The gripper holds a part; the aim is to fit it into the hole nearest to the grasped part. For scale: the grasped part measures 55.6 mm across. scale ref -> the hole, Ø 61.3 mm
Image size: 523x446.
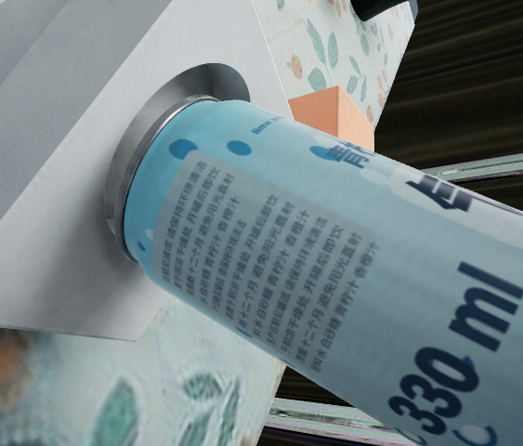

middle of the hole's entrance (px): (186, 161)
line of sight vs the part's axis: 61°
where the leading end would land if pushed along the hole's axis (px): (162, 171)
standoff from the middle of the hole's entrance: 5.9 mm
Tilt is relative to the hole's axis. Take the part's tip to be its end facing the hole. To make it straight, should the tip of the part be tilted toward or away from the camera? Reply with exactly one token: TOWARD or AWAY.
AWAY
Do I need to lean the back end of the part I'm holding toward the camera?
Yes.
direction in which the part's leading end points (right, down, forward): [-0.83, -0.43, 0.35]
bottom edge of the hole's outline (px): (129, 244)
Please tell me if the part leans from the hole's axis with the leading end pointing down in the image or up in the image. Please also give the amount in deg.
down, 7°
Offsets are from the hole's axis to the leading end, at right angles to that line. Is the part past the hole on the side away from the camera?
No
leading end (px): (177, 181)
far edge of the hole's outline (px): (222, 188)
